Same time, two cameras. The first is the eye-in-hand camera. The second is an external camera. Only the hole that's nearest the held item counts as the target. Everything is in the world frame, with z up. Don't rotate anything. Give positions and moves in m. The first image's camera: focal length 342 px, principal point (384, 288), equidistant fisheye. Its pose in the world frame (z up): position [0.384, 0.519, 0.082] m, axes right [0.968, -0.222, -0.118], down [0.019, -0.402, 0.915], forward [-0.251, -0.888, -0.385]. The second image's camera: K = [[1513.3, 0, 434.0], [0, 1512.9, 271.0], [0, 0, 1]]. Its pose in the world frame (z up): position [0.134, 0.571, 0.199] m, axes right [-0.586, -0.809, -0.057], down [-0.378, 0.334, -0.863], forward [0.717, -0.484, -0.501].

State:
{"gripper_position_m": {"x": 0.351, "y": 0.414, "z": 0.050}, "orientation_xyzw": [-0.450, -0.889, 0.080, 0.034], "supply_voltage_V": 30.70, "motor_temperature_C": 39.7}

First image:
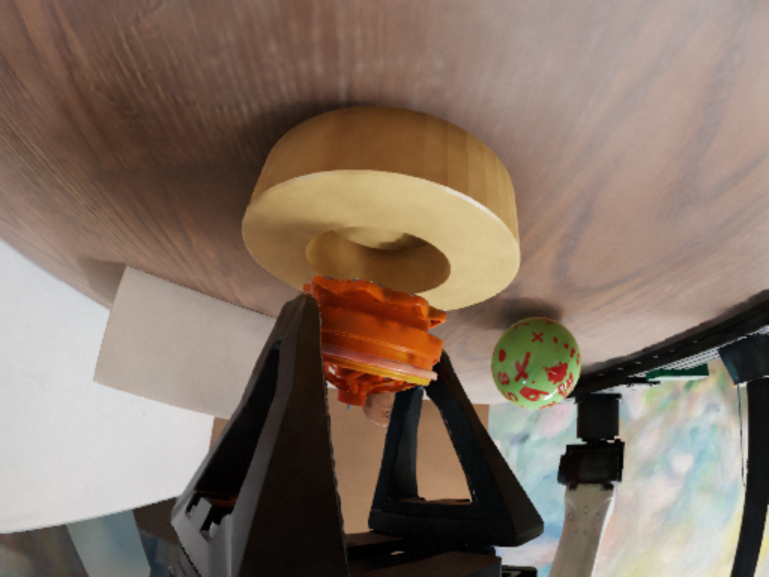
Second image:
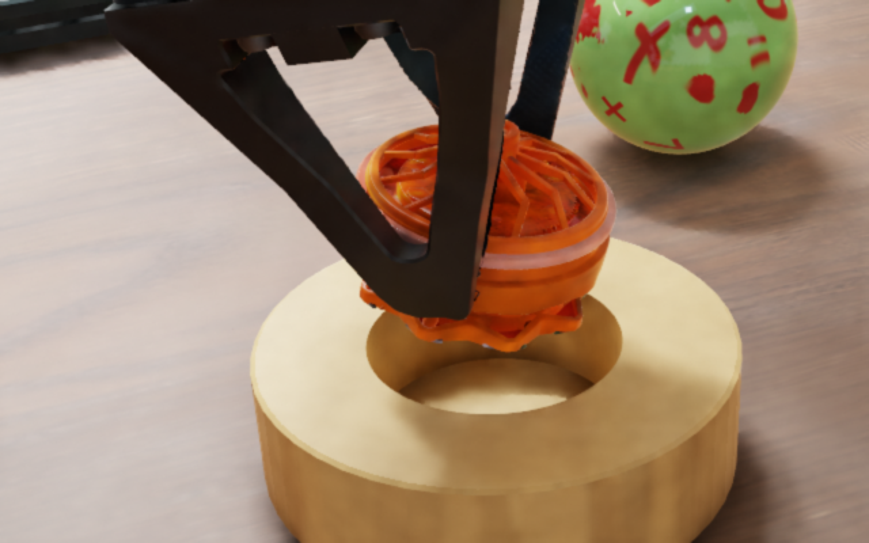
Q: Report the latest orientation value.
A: [-0.450, -0.889, 0.080, 0.034]

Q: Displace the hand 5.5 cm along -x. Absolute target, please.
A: {"x": 0.296, "y": 0.414, "z": 0.050}

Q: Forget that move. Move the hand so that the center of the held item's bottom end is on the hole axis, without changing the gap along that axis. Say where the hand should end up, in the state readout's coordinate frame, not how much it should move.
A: {"x": 0.349, "y": 0.411, "z": 0.050}
